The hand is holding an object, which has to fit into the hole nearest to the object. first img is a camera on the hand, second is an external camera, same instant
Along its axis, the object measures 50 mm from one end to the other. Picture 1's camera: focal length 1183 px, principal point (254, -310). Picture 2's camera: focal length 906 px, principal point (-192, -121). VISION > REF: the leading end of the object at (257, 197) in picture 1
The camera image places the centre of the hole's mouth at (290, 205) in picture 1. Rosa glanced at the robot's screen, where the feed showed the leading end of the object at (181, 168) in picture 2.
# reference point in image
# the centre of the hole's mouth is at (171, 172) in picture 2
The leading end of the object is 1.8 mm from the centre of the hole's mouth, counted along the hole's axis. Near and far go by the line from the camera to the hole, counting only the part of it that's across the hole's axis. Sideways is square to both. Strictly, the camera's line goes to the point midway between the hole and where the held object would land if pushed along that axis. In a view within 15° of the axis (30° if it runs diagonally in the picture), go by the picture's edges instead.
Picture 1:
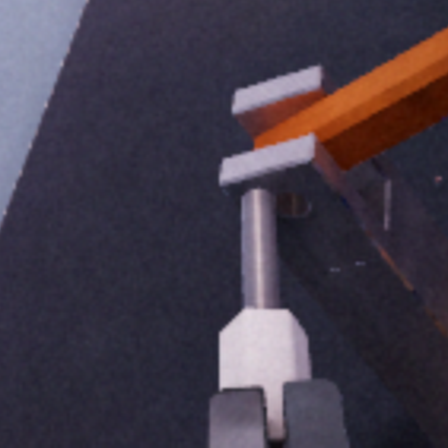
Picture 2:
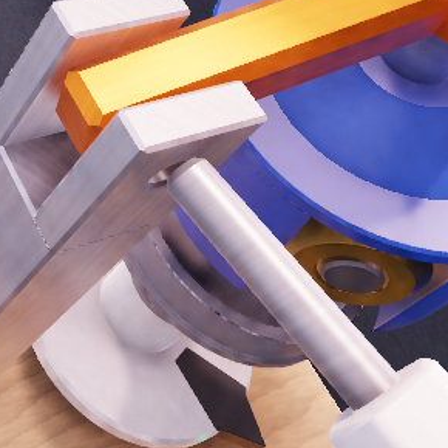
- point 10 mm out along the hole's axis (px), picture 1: (284, 254)
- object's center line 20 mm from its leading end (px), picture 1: (261, 291)
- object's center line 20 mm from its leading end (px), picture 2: (314, 322)
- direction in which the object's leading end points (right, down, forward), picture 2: [-0.50, -0.66, 0.56]
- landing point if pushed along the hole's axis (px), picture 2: (172, 155)
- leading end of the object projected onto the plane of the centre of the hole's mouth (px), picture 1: (259, 189)
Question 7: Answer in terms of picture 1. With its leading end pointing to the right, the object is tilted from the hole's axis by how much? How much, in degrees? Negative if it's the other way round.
-9
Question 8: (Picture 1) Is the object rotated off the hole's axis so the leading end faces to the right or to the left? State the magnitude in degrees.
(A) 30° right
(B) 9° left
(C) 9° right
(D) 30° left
B
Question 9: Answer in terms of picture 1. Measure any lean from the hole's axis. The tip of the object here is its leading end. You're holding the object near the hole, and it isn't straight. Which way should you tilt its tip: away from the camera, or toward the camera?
toward
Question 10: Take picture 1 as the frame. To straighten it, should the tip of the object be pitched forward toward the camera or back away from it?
The tip should be pitched forward toward the camera.
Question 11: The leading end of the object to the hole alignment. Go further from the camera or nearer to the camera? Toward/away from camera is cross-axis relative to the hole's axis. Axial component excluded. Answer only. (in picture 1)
further
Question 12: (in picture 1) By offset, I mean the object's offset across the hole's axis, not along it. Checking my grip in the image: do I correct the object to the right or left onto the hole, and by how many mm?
Right, 6 mm
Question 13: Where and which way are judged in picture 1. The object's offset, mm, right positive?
-6 mm
